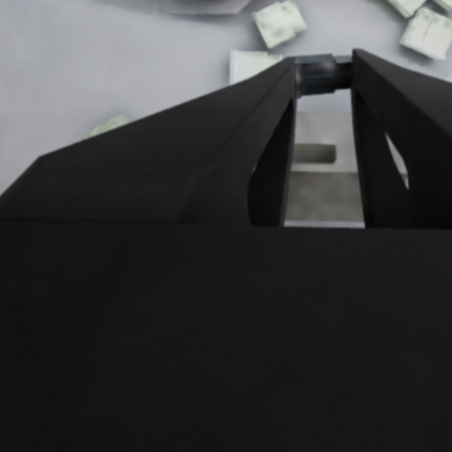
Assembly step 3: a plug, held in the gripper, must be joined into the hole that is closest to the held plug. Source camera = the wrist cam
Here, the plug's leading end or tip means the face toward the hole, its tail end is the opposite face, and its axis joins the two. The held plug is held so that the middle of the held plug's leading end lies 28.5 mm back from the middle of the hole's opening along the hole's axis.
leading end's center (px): [323, 91]
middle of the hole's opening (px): [306, 153]
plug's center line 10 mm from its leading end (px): [323, 63]
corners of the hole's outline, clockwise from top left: [277, 142], [335, 143], [337, 164], [274, 163]
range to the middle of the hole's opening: 12.6 cm
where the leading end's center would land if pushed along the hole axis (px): [320, 153]
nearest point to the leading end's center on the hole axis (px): [306, 90]
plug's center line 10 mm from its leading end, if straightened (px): [324, 65]

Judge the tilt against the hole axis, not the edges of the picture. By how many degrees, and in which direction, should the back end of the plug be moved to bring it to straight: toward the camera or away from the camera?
4.5°, toward the camera

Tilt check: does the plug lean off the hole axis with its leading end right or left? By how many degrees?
right, 0.6°

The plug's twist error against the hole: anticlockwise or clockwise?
The twist error is anticlockwise.

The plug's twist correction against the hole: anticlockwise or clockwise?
The twist correction is clockwise.

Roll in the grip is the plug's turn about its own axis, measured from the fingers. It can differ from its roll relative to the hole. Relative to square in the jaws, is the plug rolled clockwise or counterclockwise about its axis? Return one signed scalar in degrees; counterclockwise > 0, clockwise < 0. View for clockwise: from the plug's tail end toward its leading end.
12.2
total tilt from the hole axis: 4.5°
